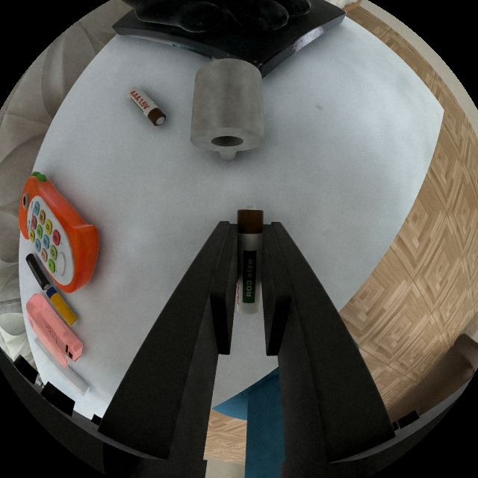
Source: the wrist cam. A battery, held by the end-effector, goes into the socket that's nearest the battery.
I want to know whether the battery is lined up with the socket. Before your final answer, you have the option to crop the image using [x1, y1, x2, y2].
[80, 70, 340, 330]
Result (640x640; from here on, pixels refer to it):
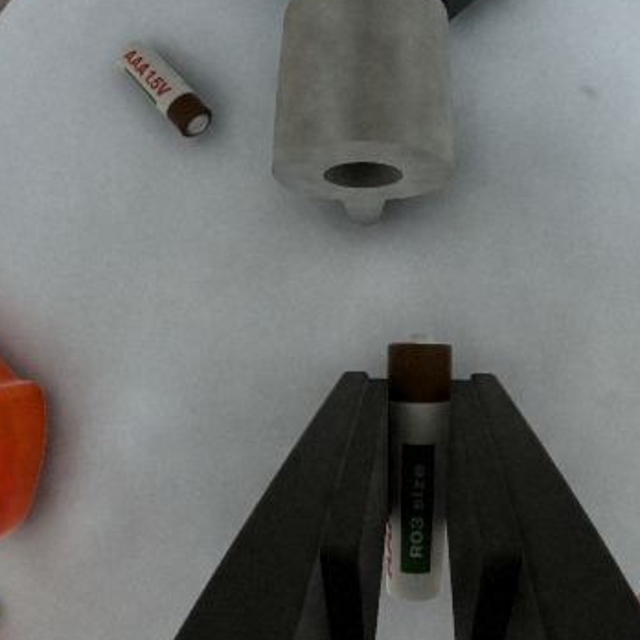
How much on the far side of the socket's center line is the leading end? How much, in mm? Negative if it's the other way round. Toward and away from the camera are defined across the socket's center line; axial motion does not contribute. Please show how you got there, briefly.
Leading end at (419, 334), socket at (363, 175)
Gap along the axis ≈ 26.8 mm
Pushed straight in, it lands at (418, 168)
Its miss has a component of 7.0 px to the near side
Scale that way ≈ 2.04 px/mm
Offset = 7.0 / 2.04 = 3.4 mm
Final answer: -3.4
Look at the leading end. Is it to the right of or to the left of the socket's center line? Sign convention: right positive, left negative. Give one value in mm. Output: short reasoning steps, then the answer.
Leading end at (419, 334), socket at (363, 175)
Gap along the axis ≈ 26.8 mm
Pushed straight in, it lands at (418, 168)
Its miss has a component of 55.7 px right
Scale that way ≈ 6.21 px/mm
Offset = 55.7 / 6.21 = 9.0 mm
Final answer: 9.0
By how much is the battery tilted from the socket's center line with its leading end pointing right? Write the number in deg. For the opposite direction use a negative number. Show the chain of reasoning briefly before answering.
Leading end at (419, 334)
30 mm back along its center line: (416, 516)
If it were straight, that would be at (418, 517)
The difference has a component of 1.6 px left
At about 5.98 px/mm, that's 1.6 / 5.98 = 0.3 mm
Its back end leans asin(0.3 / 30) = 1° that way, so its leading end points right
Final answer: 1
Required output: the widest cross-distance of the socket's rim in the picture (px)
80
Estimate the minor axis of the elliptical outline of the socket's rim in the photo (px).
26
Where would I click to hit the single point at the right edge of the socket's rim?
(403, 175)
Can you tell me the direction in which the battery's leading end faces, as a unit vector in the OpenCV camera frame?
[0.01, -0.98, -0.19]
